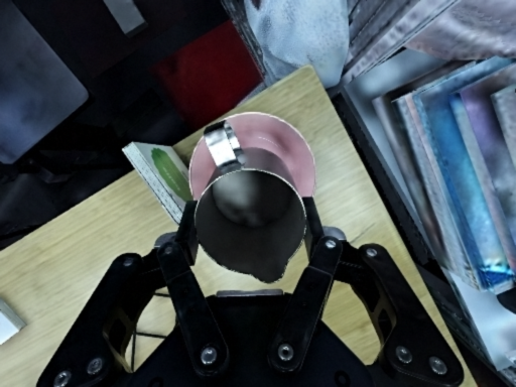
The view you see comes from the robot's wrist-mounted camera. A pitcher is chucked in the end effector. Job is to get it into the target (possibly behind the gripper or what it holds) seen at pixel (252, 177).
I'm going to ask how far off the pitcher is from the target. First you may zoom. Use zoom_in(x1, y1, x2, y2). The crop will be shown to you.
zoom_in(130, 40, 370, 280)
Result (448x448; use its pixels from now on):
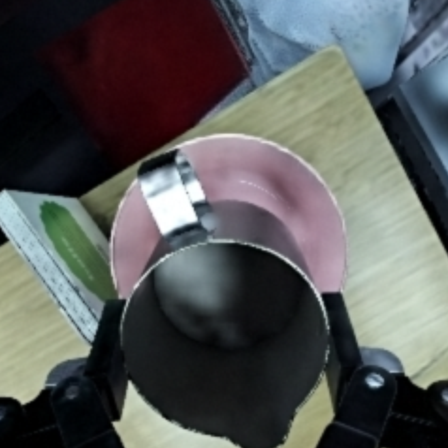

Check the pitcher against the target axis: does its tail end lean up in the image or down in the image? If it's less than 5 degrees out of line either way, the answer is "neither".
down

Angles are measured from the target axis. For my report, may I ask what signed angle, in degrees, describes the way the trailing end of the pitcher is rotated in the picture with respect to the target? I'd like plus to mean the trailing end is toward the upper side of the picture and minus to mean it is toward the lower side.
-8°

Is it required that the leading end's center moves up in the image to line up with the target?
yes

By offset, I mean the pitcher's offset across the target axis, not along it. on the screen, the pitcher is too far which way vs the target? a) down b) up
a

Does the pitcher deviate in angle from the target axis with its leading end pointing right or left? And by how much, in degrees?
left, 1 degree
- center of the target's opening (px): (229, 257)
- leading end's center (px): (228, 278)
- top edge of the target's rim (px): (229, 136)
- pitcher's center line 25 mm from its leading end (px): (227, 292)
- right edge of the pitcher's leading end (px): (306, 277)
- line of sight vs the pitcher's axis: 15 degrees
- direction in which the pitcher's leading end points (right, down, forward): [-0.01, -0.28, 0.96]
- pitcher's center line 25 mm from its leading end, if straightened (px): (226, 285)
